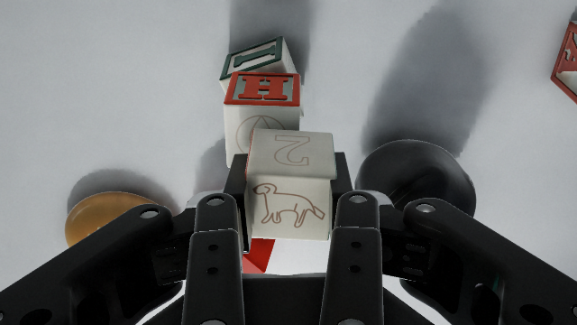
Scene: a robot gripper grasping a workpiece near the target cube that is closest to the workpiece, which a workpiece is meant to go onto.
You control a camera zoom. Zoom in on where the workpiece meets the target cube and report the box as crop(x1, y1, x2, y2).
crop(120, 30, 370, 280)
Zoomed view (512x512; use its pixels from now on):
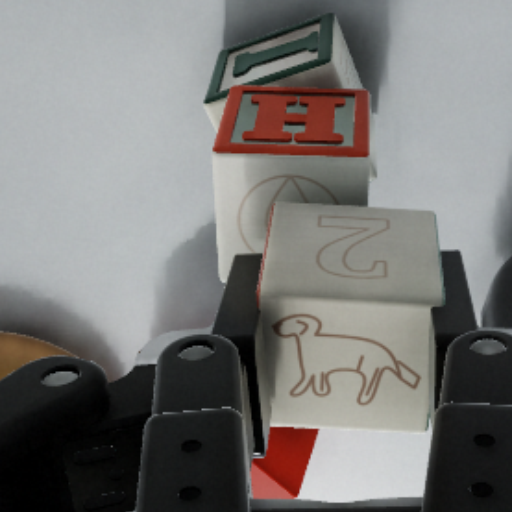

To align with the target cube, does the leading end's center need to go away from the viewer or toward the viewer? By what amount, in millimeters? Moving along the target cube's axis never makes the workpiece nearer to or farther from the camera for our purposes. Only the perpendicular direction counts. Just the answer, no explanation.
toward, 7.3 mm

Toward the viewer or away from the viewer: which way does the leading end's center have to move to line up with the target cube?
toward

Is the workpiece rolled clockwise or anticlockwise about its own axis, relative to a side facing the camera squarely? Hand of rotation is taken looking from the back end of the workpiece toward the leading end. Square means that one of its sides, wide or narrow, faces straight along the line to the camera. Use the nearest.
clockwise

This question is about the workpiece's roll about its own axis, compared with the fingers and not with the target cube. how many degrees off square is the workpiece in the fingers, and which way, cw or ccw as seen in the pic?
5.3° cw

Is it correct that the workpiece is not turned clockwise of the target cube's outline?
No

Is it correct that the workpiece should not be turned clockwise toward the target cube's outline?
Yes
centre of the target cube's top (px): (290, 223)
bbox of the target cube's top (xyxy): [210, 149, 370, 290]
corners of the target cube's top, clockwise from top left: (210, 149), (370, 154), (364, 290), (218, 285)
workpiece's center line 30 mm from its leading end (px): (347, 365)
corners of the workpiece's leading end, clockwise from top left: (271, 198), (436, 207), (421, 334), (269, 326)
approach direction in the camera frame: [0.02, -0.57, 0.82]
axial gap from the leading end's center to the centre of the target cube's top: 3.8 mm
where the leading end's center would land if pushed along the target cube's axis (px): (350, 258)
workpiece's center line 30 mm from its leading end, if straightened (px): (347, 369)
